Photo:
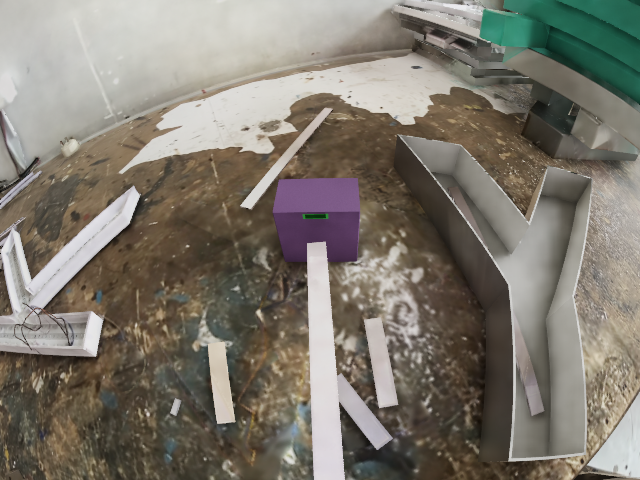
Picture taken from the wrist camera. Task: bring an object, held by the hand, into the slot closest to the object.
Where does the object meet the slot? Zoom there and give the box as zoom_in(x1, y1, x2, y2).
zoom_in(260, 200, 380, 320)
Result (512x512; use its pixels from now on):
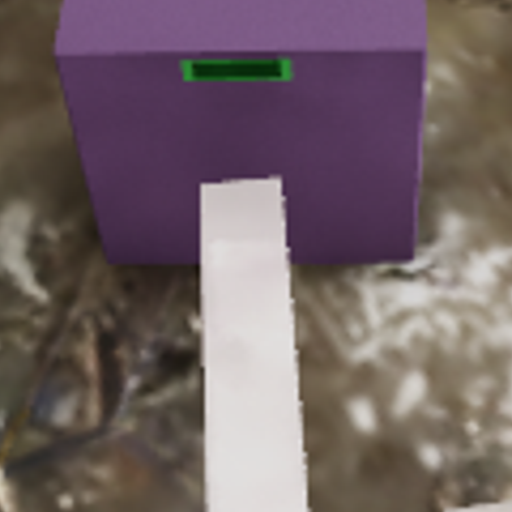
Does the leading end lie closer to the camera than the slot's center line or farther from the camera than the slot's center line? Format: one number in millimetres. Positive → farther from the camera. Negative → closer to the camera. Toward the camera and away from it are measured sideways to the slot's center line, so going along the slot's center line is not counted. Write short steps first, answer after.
Leading end at (241, 186), slot at (236, 70)
Gap along the axis ≈ 22.0 mm
Pushed straight in, it lands at (245, 100)
Its miss has a component of 29.4 px farther from the camera
Scale that way ≈ 3.4 px/mm
Offset = 29.4 / 3.4 = 8.6 mm
Answer: 8.6
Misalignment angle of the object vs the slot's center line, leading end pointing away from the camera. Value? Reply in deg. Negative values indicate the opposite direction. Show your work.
Leading end at (241, 186)
50 mm back along its center line: (251, 394)
If it were straight, that would be at (228, 419)
The difference has a component of 22.0 px closer to the camera
At about 2.85 px/mm, that's 22.0 / 2.85 = 7.7 mm
Its back end leans asin(7.7 / 50) = 9° that way, so its leading end points farther from the camera
Answer: 9
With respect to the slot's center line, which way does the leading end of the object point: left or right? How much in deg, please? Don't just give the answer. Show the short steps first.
Leading end at (241, 186)
50 mm back along its center line: (251, 394)
If it were straight, that would be at (228, 419)
The difference has a component of 21.8 px right
At about 6.03 px/mm, that's 21.8 / 6.03 = 3.6 mm
Its back end leans asin(3.6 / 50) = 4° that way, so its leading end points left
Answer: 4 degrees left
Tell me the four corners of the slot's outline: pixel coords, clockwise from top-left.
(191, 62), (280, 61), (281, 78), (193, 79)
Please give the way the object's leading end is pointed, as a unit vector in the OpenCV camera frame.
[-0.04, -0.67, 0.74]
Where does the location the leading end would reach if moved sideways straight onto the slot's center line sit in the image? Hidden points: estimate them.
(231, 156)
